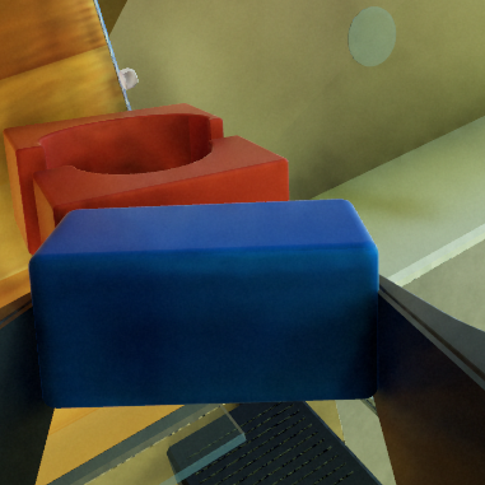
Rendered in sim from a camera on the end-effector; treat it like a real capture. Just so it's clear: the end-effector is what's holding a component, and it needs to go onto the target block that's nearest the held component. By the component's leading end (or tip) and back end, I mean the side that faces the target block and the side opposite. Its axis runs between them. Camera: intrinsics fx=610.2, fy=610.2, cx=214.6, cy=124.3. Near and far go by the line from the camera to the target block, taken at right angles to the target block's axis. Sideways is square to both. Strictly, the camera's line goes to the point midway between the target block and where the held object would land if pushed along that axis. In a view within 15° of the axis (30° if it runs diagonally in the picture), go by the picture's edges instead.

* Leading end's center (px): (211, 265)
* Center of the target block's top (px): (185, 238)
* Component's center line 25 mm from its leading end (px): (207, 323)
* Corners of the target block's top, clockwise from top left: (52, 206), (290, 157), (294, 265), (68, 329)
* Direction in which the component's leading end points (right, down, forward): [0.02, -0.18, 0.98]
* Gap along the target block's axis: 16.5 mm
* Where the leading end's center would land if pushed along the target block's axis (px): (183, 238)
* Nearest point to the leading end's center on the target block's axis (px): (214, 265)
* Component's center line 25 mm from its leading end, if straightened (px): (268, 320)
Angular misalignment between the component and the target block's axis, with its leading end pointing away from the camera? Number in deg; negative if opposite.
19.1
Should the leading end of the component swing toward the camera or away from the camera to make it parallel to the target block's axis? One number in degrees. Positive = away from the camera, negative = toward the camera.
-19.1
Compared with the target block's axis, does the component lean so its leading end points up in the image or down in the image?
Up
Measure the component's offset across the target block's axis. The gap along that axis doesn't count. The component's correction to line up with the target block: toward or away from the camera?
Away
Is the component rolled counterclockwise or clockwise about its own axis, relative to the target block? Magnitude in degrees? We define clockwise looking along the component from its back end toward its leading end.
Clockwise, 1.2°
